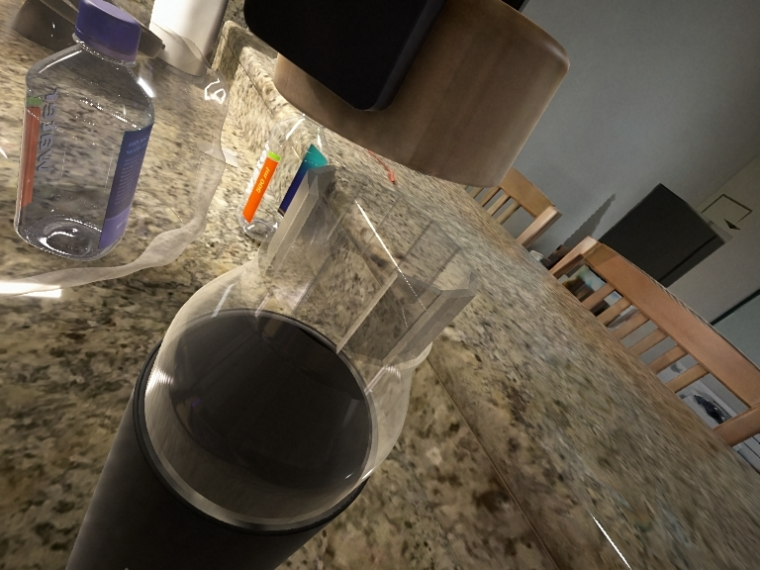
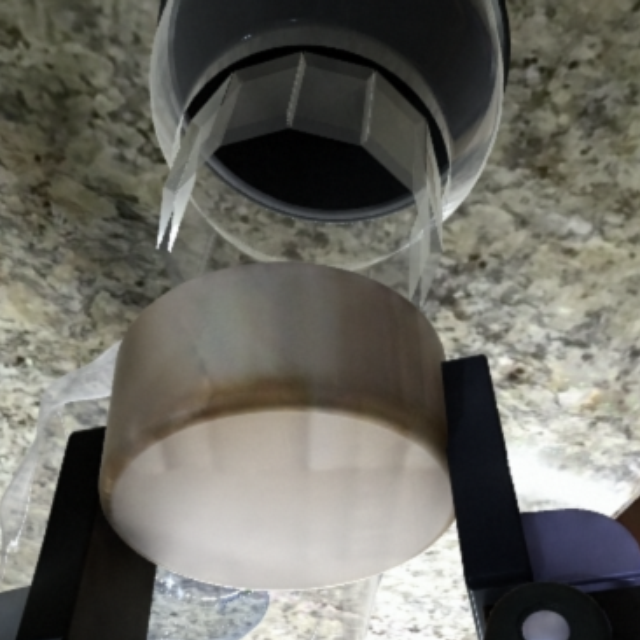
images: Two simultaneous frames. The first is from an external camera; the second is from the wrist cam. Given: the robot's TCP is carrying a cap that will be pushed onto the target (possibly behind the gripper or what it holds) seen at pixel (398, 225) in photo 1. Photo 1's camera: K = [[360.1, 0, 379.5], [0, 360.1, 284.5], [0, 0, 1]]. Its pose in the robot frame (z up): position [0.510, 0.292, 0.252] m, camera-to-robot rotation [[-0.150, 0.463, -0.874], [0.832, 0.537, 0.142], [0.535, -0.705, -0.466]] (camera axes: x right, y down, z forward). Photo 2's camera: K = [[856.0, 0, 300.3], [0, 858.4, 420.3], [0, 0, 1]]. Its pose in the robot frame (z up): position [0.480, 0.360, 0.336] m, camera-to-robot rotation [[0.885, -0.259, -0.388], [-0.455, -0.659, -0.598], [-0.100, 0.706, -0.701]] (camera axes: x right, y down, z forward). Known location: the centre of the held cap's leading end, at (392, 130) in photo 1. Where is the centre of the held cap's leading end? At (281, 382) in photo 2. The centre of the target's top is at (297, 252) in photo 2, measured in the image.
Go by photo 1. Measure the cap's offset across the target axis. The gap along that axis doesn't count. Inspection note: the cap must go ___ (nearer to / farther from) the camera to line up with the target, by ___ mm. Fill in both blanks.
Nearer to, 7.0 mm

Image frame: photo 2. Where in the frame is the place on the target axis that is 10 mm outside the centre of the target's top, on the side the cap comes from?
(290, 292)

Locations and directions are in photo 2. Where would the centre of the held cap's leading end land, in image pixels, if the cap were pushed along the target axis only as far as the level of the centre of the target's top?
(291, 324)

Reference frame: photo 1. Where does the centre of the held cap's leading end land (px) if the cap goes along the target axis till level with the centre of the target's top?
(358, 186)

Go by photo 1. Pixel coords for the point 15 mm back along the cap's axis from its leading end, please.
(424, 50)

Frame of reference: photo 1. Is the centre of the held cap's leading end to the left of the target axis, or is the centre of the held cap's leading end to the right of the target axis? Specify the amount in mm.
Left, 12.0 mm

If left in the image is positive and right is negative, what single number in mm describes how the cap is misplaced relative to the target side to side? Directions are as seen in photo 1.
+12.0 mm

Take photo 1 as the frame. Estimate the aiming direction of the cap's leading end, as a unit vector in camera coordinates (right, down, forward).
[-0.37, 0.76, 0.53]

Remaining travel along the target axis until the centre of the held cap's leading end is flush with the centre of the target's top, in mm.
14.0 mm

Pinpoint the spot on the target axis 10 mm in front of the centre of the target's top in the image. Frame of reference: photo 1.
(426, 186)

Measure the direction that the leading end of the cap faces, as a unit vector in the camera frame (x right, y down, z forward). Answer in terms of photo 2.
[-0.02, -0.80, 0.60]

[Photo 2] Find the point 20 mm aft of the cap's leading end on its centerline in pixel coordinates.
(283, 494)

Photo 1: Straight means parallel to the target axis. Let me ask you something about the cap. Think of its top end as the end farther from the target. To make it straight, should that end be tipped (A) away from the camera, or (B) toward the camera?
A

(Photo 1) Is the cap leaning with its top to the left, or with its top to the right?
Top to the left

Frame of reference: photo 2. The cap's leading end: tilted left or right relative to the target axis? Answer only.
Left

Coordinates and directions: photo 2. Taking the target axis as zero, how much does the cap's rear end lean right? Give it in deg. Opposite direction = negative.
+8
